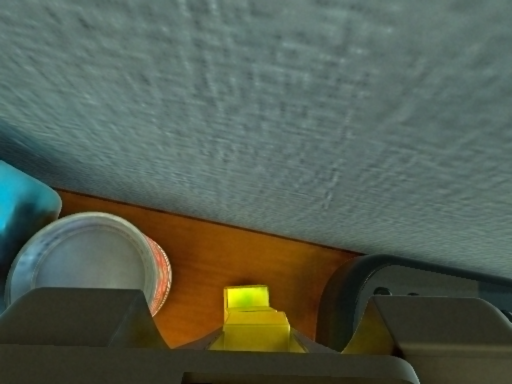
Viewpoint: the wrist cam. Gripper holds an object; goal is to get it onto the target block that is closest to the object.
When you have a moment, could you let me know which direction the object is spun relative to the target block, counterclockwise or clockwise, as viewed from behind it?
Clockwise
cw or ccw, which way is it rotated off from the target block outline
cw
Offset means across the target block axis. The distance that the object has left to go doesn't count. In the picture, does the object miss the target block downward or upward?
It misses upward in the picture.
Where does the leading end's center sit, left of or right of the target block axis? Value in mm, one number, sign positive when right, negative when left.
-0.4
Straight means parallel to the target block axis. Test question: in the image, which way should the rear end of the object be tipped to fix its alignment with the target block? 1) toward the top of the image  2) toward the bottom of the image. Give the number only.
1
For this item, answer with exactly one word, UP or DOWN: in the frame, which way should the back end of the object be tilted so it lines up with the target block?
UP
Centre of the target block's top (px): (253, 339)
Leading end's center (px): (257, 340)
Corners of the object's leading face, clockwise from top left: (229, 311), (285, 311), (286, 370), (228, 370)
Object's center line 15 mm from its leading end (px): (257, 349)
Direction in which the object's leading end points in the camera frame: [0.01, 0.19, 0.98]
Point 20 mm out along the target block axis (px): (260, 347)
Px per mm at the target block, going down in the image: 1.9
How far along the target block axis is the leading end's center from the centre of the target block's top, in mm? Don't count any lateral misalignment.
Hard to tell when looking along the axis: probably 10 to 31 mm. A look from the side would settle it.
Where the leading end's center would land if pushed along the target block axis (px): (253, 335)
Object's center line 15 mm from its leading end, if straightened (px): (262, 346)
